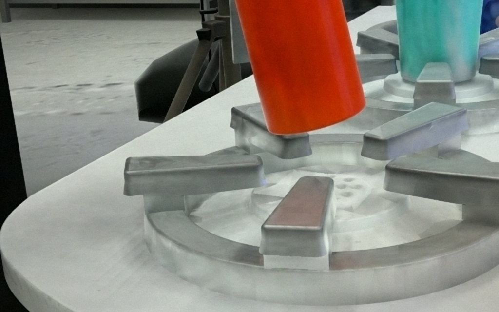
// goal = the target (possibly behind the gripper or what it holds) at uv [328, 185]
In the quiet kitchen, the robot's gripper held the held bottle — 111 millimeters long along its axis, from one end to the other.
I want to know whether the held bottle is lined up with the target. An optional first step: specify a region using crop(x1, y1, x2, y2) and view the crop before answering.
crop(180, 0, 460, 280)
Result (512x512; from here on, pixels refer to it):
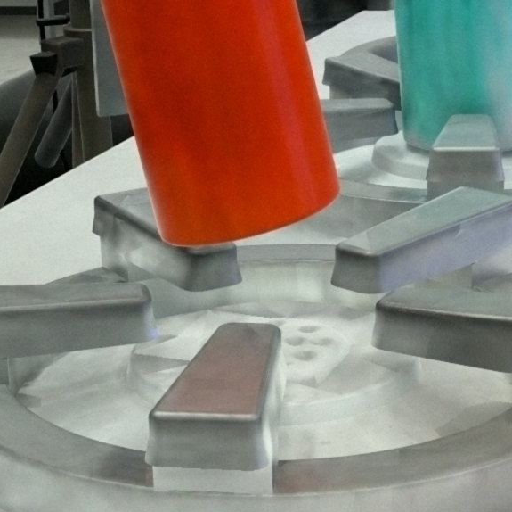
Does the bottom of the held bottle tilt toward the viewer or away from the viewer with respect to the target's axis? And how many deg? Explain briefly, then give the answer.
If it were straight, the held bottle would be seen about 74° from end-on
It's seen about 77° from end-on
Its back end leans 77 - 74 = 3° away from the viewer, so its bottom points toward the viewer
So: toward, 3°
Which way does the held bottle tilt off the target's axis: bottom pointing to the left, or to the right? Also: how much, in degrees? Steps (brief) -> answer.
Bottom at (250, 216)
30 mm back along its center line: (210, 65)
If it were straight, that would be at (245, 61)
The difference has a component of 35.0 px to the left
At about 5.36 px/mm, that's 35.0 / 5.36 = 6.5 mm
Its back end leans asin(6.5 / 30) = 13° that way, so its bottom points to the right
So: right, 13°
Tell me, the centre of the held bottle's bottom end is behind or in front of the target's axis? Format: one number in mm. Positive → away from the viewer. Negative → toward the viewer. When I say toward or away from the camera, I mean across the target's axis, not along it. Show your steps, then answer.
Bottom at (250, 216), target at (271, 338)
Gap along the axis ≈ 23.7 mm
Pushed straight on, it lands at (254, 332)
Its miss has a component of 6.5 px away from the viewer
Scale that way ≈ 1.78 px/mm
Offset = 6.5 / 1.78 = 3.7 mm
So: 3.7
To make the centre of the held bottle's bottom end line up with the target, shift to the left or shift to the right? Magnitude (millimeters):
right, 3.2 mm
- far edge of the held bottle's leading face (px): (251, 196)
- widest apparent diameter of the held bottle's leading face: 186 px
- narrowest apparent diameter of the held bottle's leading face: 41 px
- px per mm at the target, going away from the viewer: 1.8
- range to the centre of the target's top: 30.4 cm
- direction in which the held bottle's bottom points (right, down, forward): [0.27, 0.93, 0.24]
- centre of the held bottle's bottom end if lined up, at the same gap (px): (267, 221)
